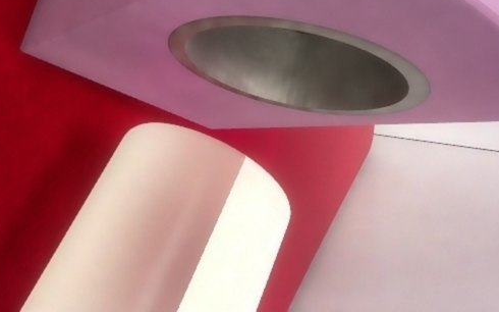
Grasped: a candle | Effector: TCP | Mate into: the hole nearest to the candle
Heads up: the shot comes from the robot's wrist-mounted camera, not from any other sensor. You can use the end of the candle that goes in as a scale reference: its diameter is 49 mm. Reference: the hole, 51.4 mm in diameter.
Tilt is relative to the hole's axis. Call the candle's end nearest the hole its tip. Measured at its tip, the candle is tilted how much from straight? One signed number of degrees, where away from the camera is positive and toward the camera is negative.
+16°
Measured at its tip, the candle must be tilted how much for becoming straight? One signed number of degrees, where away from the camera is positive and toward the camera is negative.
-16°
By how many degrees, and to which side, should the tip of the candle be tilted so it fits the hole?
10° to the left
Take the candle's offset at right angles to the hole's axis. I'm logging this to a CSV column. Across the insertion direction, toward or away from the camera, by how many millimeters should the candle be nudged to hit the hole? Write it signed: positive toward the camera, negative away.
26
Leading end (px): (205, 175)
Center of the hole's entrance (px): (291, 74)
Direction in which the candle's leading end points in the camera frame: [0.43, -0.74, 0.51]
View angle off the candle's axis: 68°
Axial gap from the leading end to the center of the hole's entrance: 25 mm
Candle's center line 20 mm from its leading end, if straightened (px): (187, 252)
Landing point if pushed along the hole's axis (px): (227, 90)
